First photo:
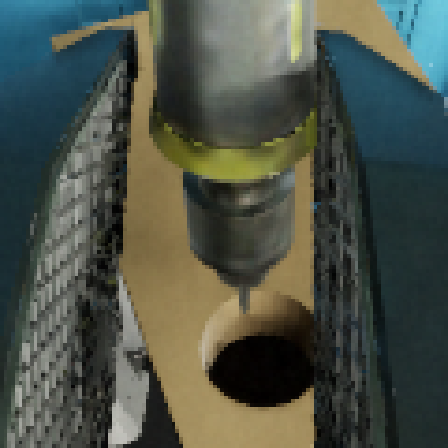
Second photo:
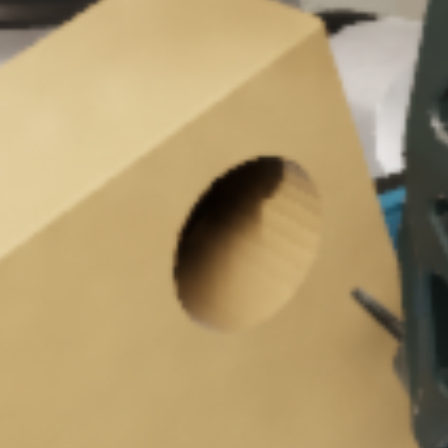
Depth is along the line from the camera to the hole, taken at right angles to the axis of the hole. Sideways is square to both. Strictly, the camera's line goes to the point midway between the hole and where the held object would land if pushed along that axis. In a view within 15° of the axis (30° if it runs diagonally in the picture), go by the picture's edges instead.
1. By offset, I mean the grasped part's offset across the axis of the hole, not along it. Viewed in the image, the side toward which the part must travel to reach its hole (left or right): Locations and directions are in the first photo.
Right

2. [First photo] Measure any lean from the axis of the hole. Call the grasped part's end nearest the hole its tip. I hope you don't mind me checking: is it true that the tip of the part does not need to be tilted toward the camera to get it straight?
Yes
